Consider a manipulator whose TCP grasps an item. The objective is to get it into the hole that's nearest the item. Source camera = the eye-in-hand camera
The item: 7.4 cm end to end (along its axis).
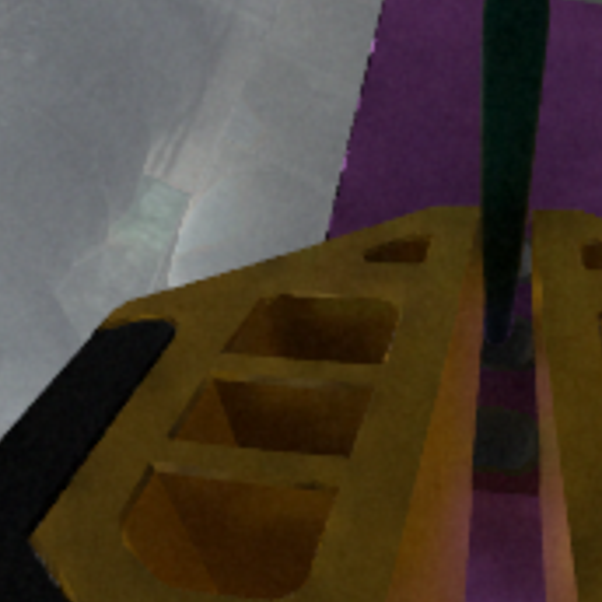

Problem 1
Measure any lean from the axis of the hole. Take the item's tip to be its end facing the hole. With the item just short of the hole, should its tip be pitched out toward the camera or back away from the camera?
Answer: Out toward the camera
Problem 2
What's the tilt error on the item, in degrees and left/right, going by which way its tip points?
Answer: 4.5° right
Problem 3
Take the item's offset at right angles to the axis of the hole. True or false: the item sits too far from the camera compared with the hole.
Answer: False
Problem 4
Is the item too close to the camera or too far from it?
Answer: Too close
